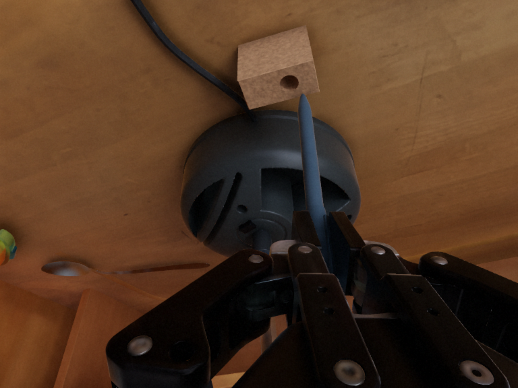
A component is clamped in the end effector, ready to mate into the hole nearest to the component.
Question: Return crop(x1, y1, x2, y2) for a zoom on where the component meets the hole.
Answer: crop(250, 40, 350, 140)
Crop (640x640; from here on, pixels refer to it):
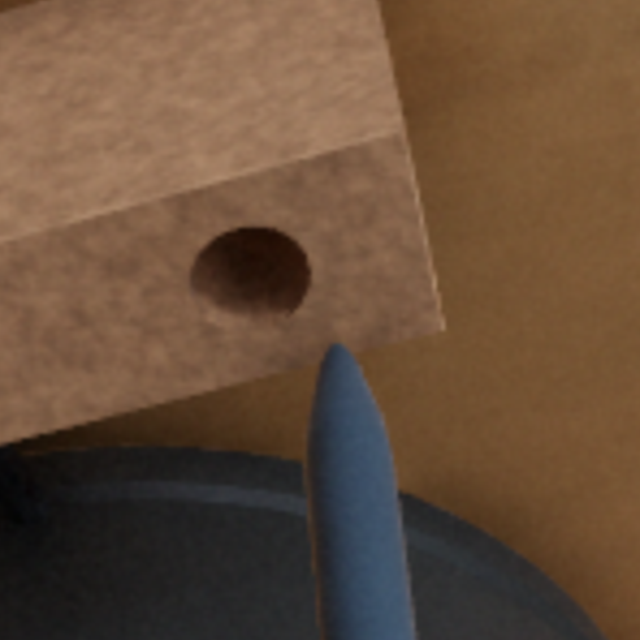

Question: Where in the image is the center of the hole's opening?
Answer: (249, 280)

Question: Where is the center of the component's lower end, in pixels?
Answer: (336, 350)

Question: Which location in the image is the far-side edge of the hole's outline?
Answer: (257, 330)

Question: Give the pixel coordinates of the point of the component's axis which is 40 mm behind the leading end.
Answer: (366, 621)

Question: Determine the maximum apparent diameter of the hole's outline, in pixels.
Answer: 123 px

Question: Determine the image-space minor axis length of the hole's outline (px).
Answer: 104 px

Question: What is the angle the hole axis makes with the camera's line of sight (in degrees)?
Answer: 34 degrees

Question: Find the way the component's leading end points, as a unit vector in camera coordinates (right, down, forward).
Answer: [0.01, -0.79, 0.61]

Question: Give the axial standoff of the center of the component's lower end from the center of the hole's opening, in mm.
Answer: 2.9 mm

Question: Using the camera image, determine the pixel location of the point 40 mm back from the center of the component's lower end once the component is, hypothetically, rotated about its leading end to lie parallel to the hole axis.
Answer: (379, 614)

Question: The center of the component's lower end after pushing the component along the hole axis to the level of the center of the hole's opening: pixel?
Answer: (333, 332)

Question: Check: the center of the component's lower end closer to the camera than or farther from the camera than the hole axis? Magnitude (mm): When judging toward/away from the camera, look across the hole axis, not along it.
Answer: Farther, 8.1 mm

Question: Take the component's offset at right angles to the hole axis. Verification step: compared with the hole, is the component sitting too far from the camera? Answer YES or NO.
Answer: YES

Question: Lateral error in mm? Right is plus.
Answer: 7.5 mm
